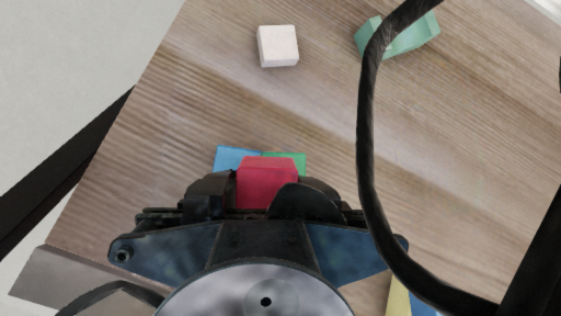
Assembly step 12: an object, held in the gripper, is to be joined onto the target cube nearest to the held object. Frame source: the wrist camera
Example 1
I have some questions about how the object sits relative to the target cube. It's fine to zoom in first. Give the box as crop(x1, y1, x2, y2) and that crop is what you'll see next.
crop(200, 100, 350, 250)
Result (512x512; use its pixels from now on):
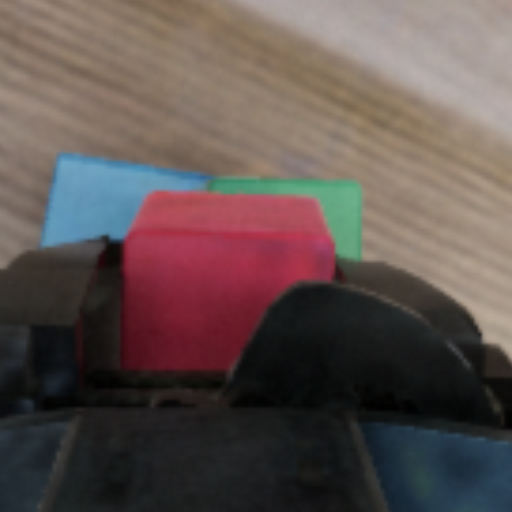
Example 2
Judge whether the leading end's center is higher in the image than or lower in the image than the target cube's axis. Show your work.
Leading end at [227, 278], target cube at [286, 257]
Gap along the axis ≈ 8.8 mm
Pushed straight on, it lands at [219, 277]
Its miss has a component of 19.9 px toward the bottom of the picture
Scale that way ≈ 5.49 px/mm
Offset = 19.9 / 5.49 = 3.6 mm
Answer: Lower
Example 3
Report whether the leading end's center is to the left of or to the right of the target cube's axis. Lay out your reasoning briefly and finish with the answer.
Leading end at [227, 278], target cube at [286, 257]
Gap along the axis ≈ 8.8 mm
Pushed straight on, it lands at [219, 277]
Its miss has a component of 66.3 px to the left
Scale that way ≈ 5.43 px/mm
Offset = 66.3 / 5.43 = 12.2 mm
Answer: Left
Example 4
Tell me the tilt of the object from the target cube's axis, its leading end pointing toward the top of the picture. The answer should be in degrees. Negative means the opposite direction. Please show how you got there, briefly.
Leading end at [227, 278]
20 mm back along its center line: [226, 314]
If it were straight, that would be at [247, 279]
The difference has a component of 34.4 px toward the bottom of the picture
At about 6.61 px/mm, that's 34.4 / 6.61 = 5.2 mm
Its tail end leans asin(5.2 / 20) = 15° that way, so its leading end points toward the top of the picture
Answer: +15
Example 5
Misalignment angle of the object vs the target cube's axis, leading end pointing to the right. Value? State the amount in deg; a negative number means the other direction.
+9
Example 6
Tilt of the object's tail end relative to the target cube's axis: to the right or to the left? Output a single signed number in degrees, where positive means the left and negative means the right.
+9
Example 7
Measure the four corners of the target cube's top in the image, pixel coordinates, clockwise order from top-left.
[206, 175], [363, 178], [364, 337], [204, 339]
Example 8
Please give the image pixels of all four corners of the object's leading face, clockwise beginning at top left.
[143, 185], [320, 195], [306, 366], [136, 358]
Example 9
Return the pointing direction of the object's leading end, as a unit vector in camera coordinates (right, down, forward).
[-0.05, -0.19, 0.98]
